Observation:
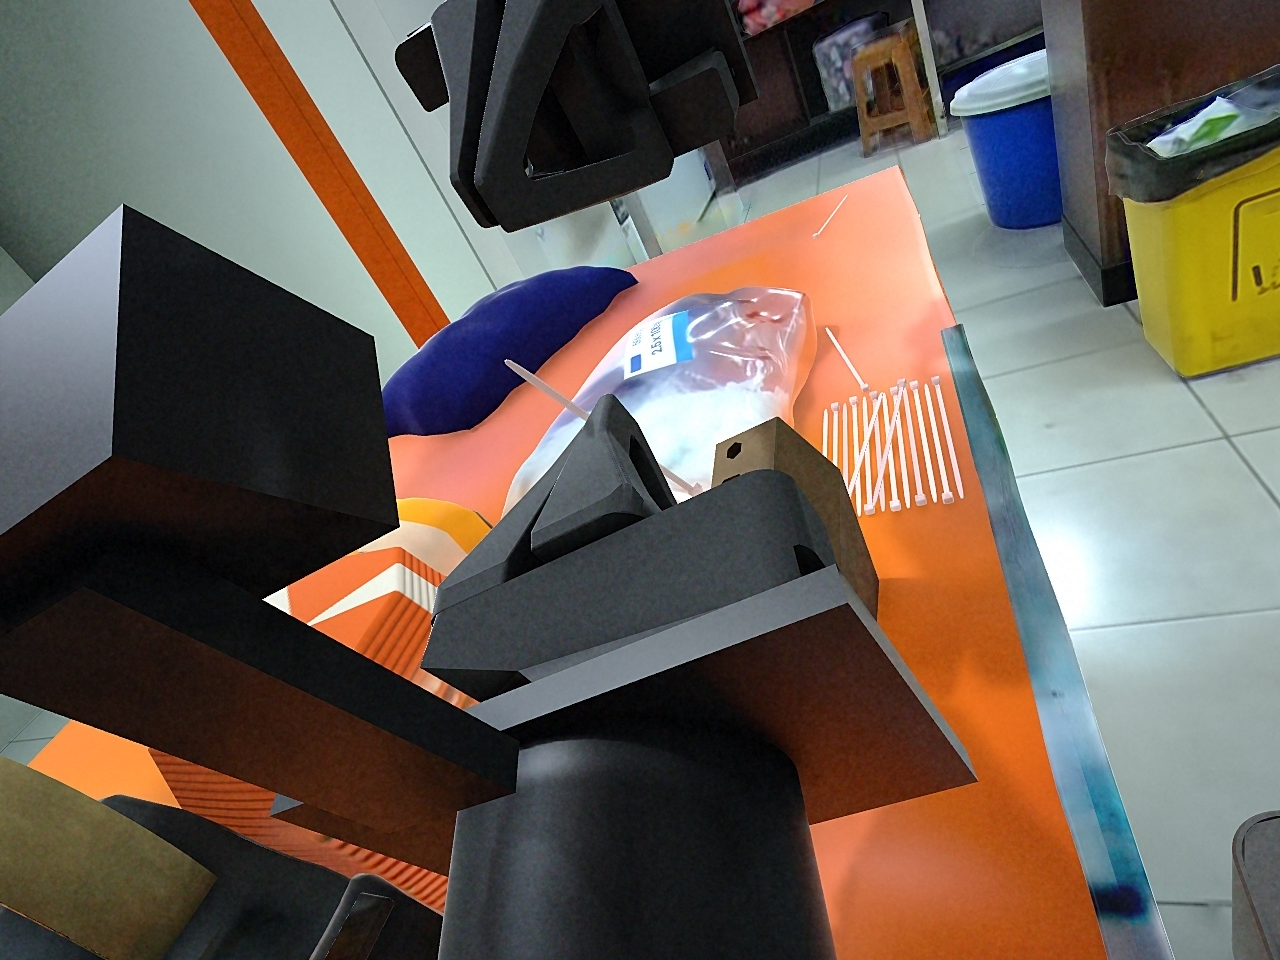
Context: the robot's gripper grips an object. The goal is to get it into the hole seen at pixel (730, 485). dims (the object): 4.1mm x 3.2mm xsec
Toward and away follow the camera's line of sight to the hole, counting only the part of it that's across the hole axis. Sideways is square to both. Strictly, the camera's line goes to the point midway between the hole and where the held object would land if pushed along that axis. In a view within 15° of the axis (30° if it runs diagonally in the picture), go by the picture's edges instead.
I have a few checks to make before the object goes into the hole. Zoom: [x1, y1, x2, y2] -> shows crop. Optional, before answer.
[600, 400, 760, 560]
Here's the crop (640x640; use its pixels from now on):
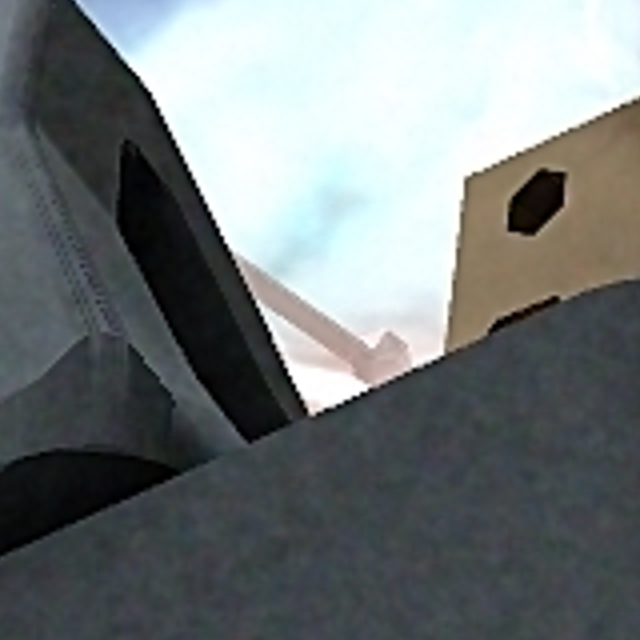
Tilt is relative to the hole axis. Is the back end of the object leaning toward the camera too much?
Yes
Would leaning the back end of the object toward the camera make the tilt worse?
Yes
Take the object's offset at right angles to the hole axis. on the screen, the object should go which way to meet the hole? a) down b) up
b
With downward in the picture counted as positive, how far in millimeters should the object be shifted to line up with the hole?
-8 mm
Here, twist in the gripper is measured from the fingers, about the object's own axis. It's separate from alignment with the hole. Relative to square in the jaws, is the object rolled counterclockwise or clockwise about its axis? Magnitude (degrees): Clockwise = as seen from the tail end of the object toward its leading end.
Unclear from this view: somewhere between 20° clockwise and 11° counterclockwise. A closer look or another angle would help.
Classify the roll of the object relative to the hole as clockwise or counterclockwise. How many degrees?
Unclear from this view: somewhere between 2° counterclockwise and 32° counterclockwise. A closer look or another angle would help.
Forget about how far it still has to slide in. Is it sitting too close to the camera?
No
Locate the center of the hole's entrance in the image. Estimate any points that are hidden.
(522, 343)
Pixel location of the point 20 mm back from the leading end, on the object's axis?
(280, 290)
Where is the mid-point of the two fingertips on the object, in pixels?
(66, 66)
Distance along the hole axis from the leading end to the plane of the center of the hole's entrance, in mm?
5 mm
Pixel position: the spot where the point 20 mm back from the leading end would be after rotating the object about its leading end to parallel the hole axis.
(218, 246)
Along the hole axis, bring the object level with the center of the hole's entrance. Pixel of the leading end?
(428, 393)
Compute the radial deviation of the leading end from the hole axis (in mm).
10 mm
